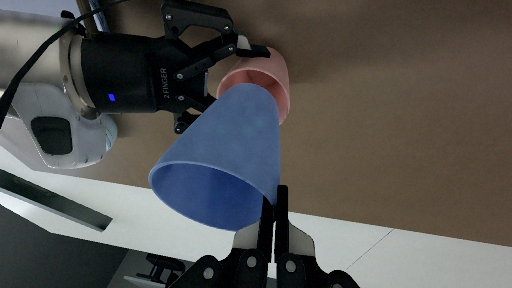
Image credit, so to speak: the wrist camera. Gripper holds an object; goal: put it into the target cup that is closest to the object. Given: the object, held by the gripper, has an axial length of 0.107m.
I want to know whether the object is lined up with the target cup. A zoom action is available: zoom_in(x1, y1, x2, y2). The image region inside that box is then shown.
zoom_in(170, 50, 380, 260)
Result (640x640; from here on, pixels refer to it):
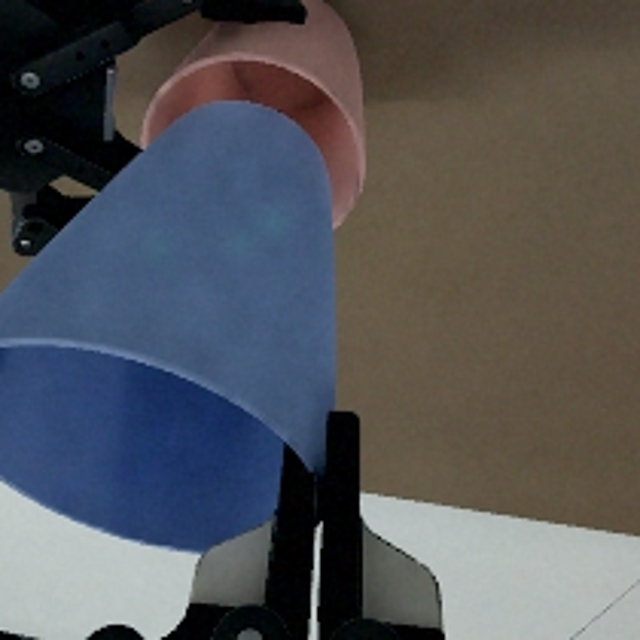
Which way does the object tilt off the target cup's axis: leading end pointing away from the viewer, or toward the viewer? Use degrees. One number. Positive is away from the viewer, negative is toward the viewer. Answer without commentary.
-2
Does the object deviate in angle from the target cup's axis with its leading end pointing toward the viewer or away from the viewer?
toward
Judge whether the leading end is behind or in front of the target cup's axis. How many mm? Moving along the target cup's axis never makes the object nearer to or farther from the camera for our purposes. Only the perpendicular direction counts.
in front, 4.6 mm
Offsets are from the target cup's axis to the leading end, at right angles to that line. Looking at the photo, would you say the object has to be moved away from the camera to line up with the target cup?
Yes
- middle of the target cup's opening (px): (251, 165)
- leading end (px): (245, 176)
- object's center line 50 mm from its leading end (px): (203, 280)
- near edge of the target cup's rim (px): (284, 67)
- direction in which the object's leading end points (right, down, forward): [0.21, -0.70, 0.69]
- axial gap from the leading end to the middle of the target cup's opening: 13.7 mm
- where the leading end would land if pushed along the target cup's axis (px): (252, 154)
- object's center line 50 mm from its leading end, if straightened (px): (209, 278)
